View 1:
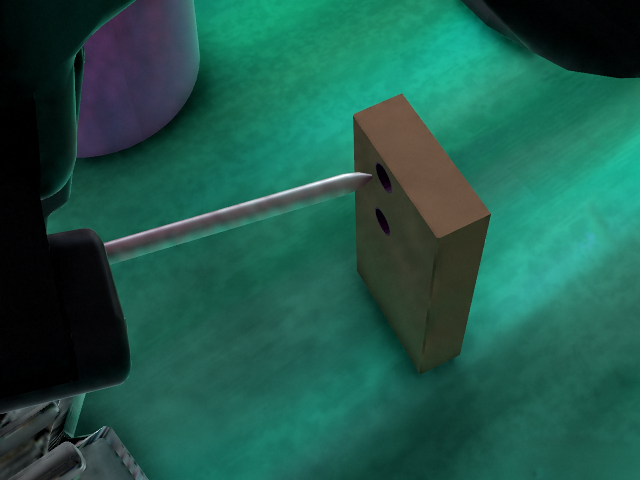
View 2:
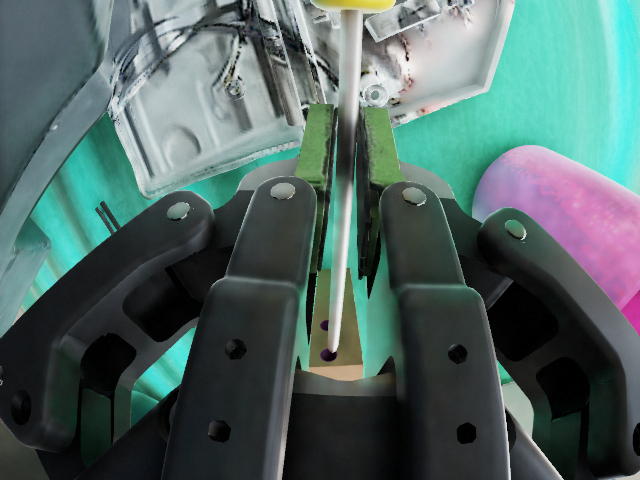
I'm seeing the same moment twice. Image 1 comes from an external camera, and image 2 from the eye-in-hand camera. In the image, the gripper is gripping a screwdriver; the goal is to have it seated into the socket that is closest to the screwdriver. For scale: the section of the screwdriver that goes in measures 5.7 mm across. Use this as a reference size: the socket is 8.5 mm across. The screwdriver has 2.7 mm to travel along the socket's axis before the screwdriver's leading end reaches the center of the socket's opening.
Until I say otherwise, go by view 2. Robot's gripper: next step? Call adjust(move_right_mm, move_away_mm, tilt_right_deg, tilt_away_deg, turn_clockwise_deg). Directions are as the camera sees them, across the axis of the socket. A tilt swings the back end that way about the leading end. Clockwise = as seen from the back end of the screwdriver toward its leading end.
adjust(-2.0, 0.1, -4, 7, 0)
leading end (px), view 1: [371, 176]
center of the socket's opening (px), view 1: [383, 177]
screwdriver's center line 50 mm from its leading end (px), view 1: [198, 226]
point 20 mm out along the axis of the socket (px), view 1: [319, 206]
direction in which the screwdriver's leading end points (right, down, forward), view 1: [0.92, -0.28, 0.27]
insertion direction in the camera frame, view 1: [0.89, -0.41, 0.20]
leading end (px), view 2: [332, 351]
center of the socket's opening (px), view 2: [328, 355]
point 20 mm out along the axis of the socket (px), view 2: [327, 330]
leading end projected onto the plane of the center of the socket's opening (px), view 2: [332, 354]
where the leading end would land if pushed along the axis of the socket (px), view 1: [380, 172]
